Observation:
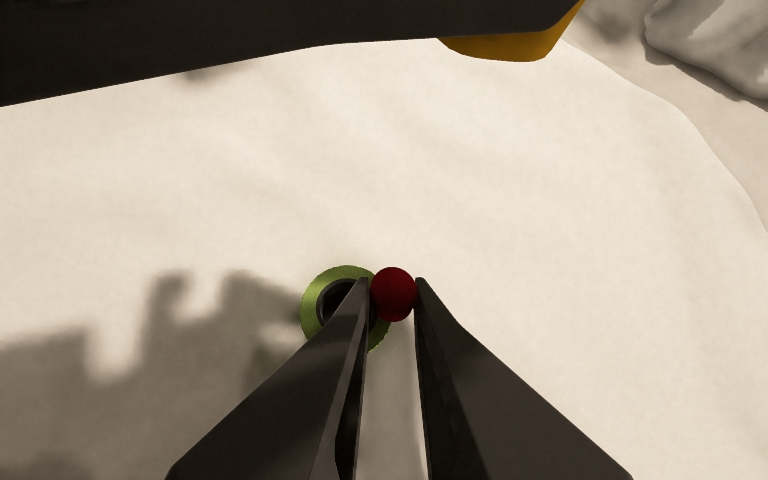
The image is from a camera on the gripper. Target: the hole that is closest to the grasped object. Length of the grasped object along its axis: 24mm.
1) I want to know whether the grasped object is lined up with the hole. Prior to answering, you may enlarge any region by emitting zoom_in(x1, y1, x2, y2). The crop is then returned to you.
zoom_in(280, 150, 520, 390)
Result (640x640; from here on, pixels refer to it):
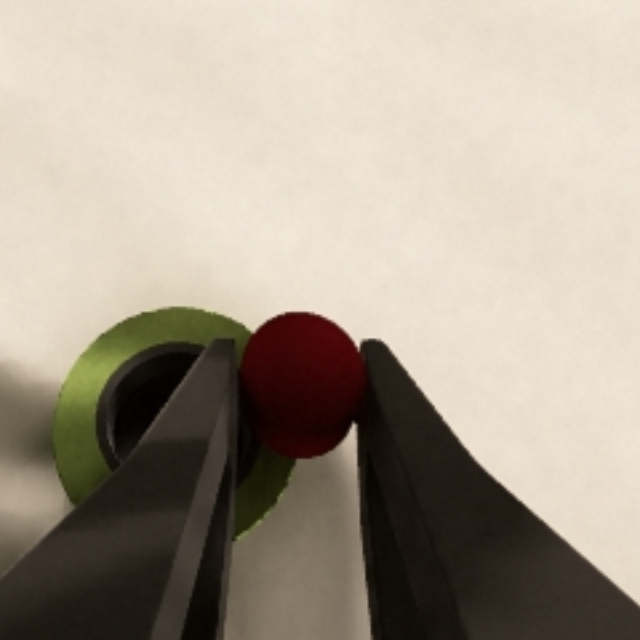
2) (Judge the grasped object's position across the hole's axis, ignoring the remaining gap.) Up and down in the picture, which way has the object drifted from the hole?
Up
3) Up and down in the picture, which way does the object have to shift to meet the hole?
Down
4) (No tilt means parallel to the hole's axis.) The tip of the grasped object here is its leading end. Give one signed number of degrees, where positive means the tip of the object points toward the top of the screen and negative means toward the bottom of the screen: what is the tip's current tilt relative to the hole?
4.4
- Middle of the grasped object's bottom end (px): [297, 396]
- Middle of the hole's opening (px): [178, 424]
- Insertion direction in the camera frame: [-0.12, 0.37, 0.92]
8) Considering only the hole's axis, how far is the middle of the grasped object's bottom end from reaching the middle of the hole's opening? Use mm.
Can't tell exactly when looking along the axis: about 0 to 9 mm. A look from the side would help.
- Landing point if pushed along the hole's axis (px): [293, 400]
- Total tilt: 5.0 degrees
